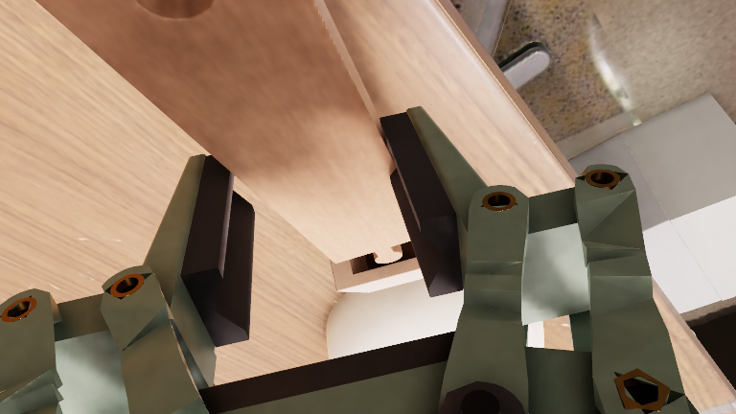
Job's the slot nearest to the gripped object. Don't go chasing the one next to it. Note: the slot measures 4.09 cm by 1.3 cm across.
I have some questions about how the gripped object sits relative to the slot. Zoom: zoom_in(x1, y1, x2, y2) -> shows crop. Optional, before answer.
zoom_in(200, 90, 520, 410)
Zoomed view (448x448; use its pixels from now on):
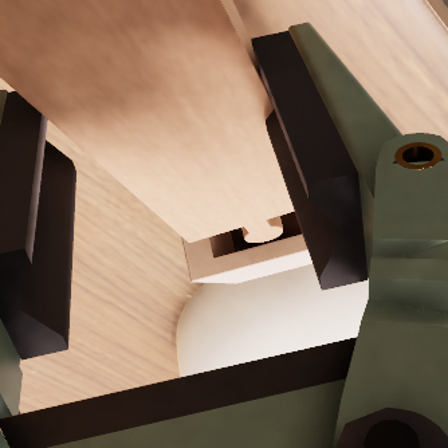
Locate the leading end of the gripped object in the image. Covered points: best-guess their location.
(264, 224)
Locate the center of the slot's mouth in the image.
(270, 220)
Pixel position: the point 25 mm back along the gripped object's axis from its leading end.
(243, 196)
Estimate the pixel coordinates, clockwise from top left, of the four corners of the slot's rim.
(204, 217), (329, 181), (340, 223), (213, 258)
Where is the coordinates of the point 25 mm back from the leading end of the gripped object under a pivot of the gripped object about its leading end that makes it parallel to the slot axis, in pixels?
(237, 216)
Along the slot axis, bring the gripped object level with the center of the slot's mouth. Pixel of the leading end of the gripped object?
(268, 225)
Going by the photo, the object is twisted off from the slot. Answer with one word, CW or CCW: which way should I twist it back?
CW
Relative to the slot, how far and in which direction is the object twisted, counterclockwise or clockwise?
It's twisted 2.7° counterclockwise.
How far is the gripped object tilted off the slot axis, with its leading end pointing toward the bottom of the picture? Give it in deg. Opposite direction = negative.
12.9
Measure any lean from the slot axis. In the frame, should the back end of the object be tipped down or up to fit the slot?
down
